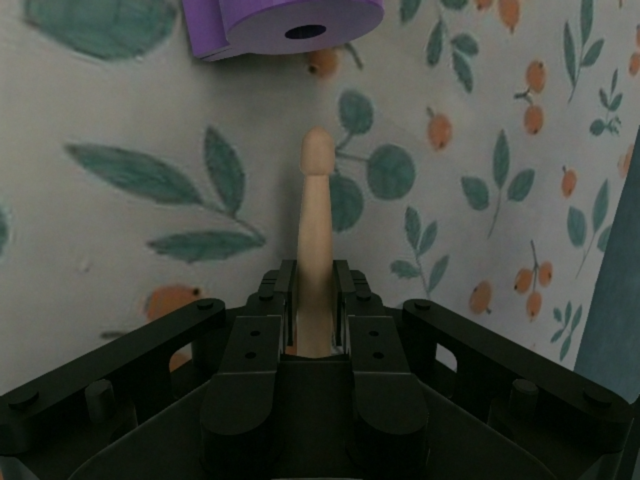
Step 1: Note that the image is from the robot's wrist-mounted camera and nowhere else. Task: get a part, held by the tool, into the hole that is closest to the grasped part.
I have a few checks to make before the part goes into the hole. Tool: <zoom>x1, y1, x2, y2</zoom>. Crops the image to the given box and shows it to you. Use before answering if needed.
<zoom>200, 0, 480, 280</zoom>
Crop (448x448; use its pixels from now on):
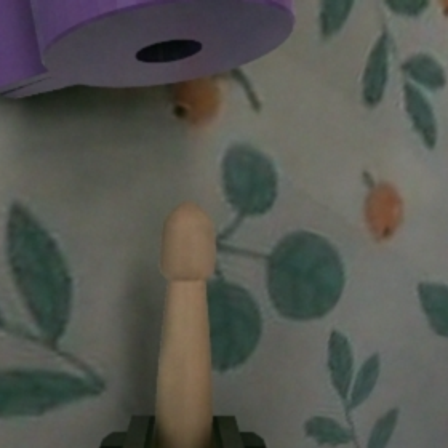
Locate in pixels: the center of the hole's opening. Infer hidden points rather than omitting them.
[168, 51]
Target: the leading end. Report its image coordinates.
[188, 201]
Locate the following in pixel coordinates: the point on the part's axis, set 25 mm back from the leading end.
[187, 304]
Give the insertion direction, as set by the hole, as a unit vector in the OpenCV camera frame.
[-0.14, -0.96, -0.26]
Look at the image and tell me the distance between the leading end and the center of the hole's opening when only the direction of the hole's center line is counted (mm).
31.6
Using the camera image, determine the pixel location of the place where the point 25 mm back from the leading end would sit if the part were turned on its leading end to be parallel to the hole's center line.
[202, 303]
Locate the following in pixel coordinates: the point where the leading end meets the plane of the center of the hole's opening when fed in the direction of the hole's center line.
[169, 58]
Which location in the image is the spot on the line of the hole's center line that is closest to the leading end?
[188, 200]
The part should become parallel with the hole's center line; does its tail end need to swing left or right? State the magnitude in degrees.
8.4° right
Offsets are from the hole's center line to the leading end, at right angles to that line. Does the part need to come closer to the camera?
Yes.
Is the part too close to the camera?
No.
